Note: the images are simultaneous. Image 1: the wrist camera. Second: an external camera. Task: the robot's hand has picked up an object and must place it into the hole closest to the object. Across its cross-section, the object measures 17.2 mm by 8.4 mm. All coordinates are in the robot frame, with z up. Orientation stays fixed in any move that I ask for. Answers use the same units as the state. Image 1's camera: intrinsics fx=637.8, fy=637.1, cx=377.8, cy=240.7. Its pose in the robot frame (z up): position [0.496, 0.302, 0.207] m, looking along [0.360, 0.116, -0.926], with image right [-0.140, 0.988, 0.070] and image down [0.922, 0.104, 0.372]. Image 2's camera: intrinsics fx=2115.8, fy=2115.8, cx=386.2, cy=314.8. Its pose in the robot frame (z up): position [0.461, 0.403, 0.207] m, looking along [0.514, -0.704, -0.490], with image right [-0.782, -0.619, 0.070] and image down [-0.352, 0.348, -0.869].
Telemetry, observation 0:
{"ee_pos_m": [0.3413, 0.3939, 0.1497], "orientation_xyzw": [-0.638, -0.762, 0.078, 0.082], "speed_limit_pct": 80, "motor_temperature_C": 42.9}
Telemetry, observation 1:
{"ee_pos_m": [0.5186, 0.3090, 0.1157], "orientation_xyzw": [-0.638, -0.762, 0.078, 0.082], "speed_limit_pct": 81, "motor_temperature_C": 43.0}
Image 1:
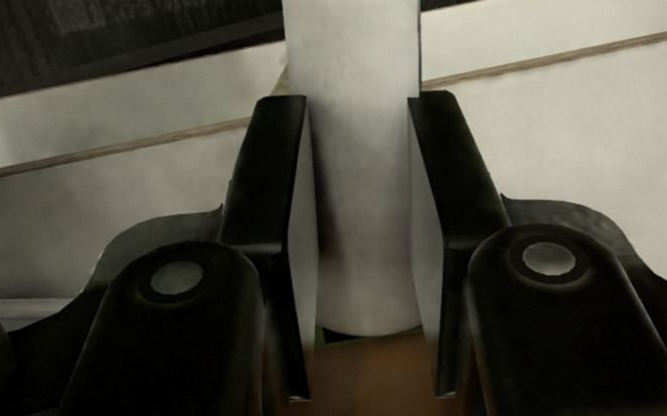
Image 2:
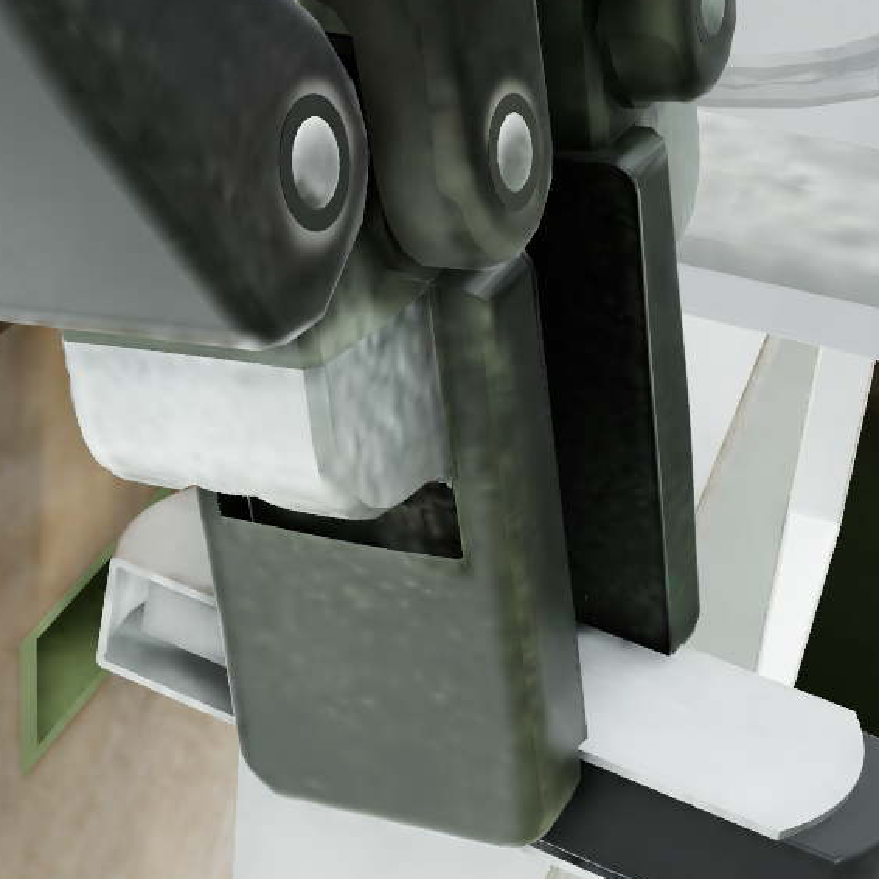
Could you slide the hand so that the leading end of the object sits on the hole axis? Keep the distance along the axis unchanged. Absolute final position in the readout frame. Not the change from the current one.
[0.5186, 0.3090, 0.1085]
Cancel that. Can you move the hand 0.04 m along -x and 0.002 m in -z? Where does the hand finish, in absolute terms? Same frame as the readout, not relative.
[0.4786, 0.3090, 0.1137]
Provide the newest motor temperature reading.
43.0 C
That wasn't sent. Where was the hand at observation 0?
[0.3413, 0.3939, 0.1497]
